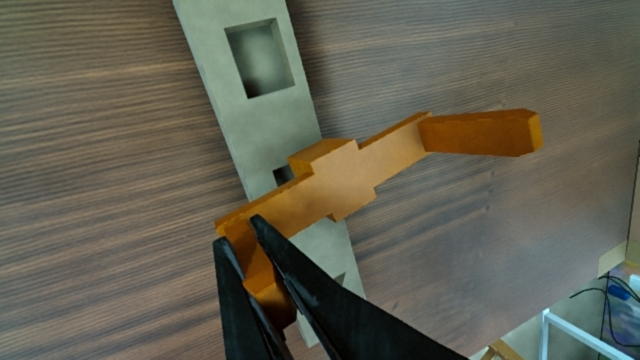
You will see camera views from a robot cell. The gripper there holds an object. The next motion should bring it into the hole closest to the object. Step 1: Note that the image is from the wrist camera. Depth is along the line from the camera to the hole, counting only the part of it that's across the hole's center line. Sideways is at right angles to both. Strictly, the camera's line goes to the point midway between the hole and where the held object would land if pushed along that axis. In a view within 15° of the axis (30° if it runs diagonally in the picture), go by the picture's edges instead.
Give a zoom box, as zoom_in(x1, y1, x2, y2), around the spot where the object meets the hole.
zoom_in(220, 30, 490, 300)
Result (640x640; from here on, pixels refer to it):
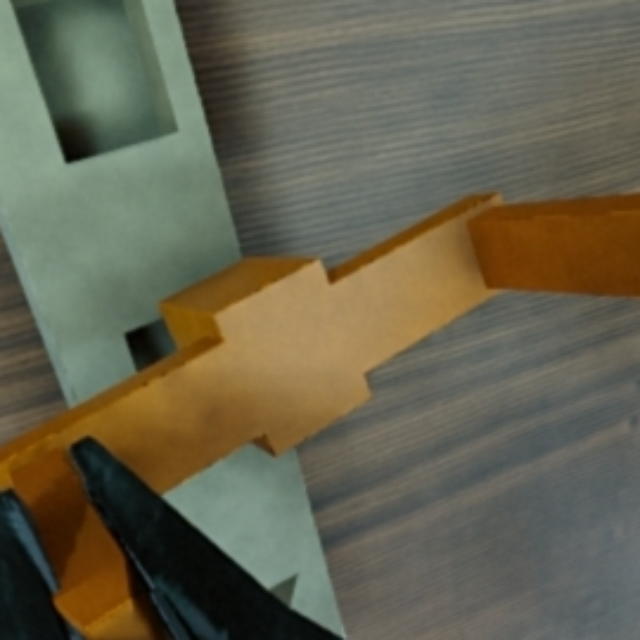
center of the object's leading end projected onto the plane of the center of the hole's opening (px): [225, 337]

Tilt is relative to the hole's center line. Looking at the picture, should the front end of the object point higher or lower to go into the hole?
higher

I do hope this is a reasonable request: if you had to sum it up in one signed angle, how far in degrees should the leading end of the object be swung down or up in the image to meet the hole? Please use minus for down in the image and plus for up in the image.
+4°
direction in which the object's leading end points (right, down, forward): [-0.40, -0.13, 0.91]
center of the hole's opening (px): [195, 377]

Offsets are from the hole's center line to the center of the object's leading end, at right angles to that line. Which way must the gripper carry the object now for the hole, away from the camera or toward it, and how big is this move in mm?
Toward the camera, 1.3 mm.

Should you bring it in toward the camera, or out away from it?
In toward the camera
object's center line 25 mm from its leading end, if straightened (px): [281, 365]
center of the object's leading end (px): [228, 339]
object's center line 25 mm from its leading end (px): [283, 354]
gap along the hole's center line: 1.9 mm

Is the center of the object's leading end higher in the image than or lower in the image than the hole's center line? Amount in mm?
10.5 mm higher

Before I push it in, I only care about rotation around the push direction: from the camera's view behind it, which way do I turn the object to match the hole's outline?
Clockwise
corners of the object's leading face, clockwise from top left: [156, 302], [246, 256], [294, 372], [210, 420]
